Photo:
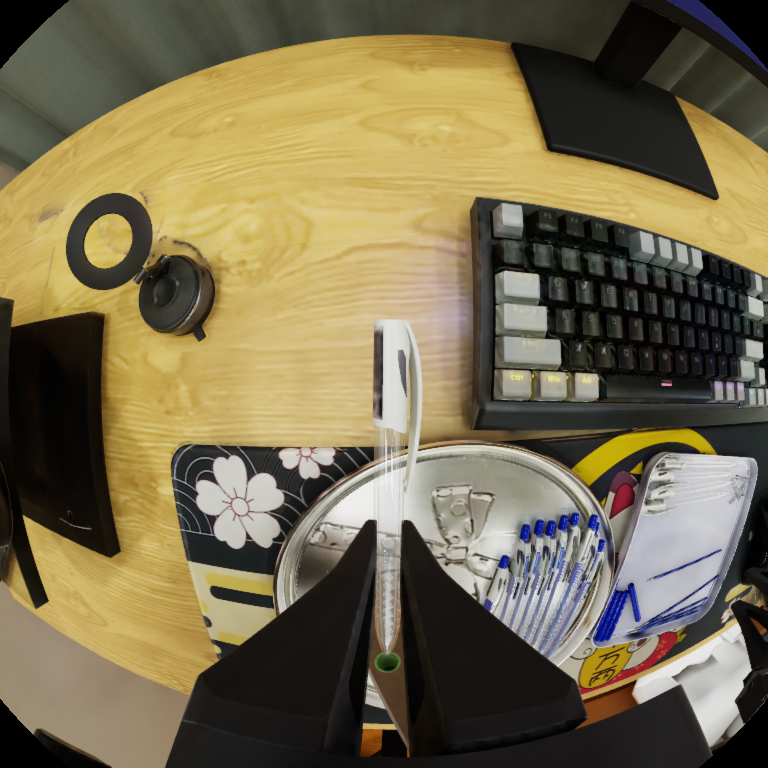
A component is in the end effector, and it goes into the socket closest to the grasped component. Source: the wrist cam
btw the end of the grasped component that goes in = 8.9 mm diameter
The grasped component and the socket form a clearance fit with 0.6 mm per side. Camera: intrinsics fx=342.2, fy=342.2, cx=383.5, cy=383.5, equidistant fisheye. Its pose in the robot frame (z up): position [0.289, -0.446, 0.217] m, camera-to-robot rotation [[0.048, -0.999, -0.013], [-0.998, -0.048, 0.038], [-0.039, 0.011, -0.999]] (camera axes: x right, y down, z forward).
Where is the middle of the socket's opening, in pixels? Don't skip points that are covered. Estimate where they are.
[387, 661]
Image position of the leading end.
[387, 651]
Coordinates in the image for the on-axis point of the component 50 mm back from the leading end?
[388, 568]
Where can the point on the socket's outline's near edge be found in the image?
[389, 670]
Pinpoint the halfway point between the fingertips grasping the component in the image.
[388, 533]
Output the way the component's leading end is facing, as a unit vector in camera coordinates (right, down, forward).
[0.00, 0.98, 0.18]
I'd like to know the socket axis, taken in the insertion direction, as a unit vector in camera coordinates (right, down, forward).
[0.09, 0.94, 0.33]
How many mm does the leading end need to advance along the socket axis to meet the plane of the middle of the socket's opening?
21.5 mm
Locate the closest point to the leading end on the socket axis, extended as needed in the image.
[383, 642]
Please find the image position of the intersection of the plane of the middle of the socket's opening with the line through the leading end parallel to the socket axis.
[390, 670]
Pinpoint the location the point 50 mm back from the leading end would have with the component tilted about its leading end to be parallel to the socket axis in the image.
[374, 584]
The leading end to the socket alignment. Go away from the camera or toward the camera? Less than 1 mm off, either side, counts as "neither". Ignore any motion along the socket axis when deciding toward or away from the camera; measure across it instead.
away
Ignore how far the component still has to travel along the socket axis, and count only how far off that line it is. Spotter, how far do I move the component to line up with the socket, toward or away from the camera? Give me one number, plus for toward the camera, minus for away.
-4.9 mm
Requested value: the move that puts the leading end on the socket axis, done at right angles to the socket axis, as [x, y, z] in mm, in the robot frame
[1.3, 1.7, -4.5]
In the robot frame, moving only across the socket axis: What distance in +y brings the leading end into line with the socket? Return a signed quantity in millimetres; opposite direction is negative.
1.7
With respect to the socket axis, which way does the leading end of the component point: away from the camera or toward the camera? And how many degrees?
toward, 8°
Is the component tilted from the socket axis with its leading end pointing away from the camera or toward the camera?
toward
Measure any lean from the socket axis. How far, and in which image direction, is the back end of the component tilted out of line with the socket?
6° to the right
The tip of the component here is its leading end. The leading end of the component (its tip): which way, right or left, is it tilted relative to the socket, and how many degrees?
Left, 6°
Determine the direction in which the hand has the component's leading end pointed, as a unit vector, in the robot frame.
[-0.98, -0.04, -0.17]
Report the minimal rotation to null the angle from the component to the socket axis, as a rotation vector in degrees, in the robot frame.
[0, -9, 5]
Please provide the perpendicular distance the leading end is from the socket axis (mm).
5.0 mm
